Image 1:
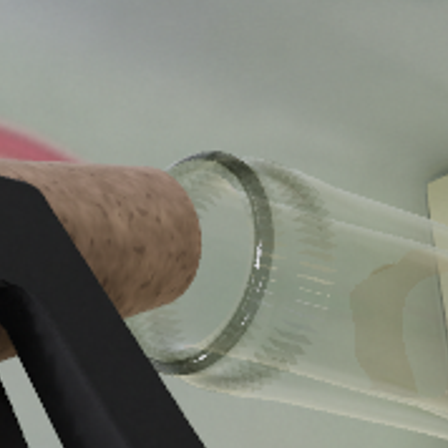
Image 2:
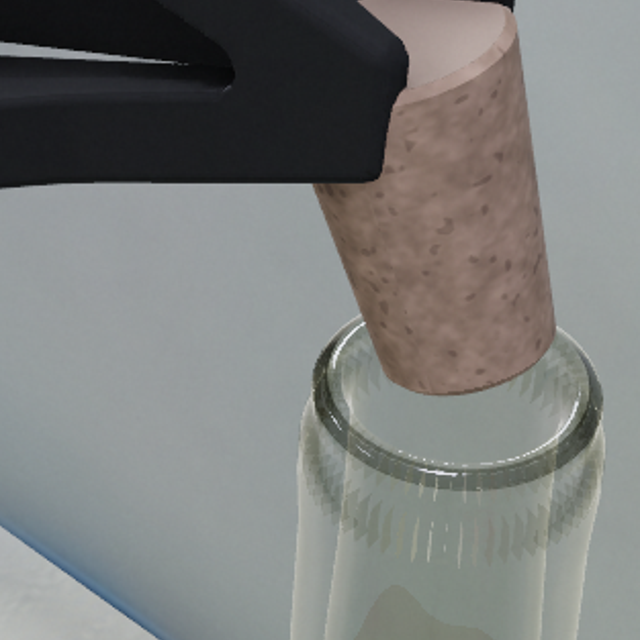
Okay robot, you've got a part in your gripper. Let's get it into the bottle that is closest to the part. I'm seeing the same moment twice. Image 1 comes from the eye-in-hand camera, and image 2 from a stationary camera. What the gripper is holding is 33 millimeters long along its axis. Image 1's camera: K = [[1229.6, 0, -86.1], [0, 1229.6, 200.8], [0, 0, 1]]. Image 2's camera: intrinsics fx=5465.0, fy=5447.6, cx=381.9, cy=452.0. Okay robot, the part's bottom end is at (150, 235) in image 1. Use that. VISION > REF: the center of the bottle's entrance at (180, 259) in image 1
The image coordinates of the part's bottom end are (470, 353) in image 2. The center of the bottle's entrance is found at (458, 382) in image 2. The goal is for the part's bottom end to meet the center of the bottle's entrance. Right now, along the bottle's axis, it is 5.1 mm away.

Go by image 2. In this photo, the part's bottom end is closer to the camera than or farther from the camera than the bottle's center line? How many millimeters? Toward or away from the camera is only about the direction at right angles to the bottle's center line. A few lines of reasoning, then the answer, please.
Image 2: leading end at (470, 353), bottle at (458, 382)
Image 1: leading end at (150, 235), bottle at (180, 259)
Let g be the gap along the axis, d the offset away from image 2's camera, and s the offset to the right in image 2
s ≈ 0.8 mm
In image 2 it looks 2.8 mm out along the axis: 0.75 g + 0.66 d = 2.8
In image 1 it looks -1.8 mm across the axis (down is positive): 0.92 d - 0.4 s = -1.8
Solving: g = 5.1 mm, d = -1.6 mm
Final answer: closer, 1.6 mm

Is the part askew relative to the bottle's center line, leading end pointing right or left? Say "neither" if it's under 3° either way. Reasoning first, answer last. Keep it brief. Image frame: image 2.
Leading end at (470, 353)
20 mm back along its center line: (424, 169)
If it were straight, that would be at (486, 188)
The difference has a component of 64.3 px left
At about 10.9 px/mm, that's 64.3 / 10.9 = 5.9 mm
Its rear end leans asin(5.9 / 20) = 17° that way, so its leading end points right
Final answer: right

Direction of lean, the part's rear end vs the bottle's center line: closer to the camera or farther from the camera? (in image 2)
farther
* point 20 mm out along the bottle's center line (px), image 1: (45, 223)
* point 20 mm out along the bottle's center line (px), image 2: (474, 220)
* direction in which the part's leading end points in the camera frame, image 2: [0.22, 0.84, 0.49]
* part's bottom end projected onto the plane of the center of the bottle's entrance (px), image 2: (466, 394)
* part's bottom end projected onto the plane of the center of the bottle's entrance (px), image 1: (183, 244)
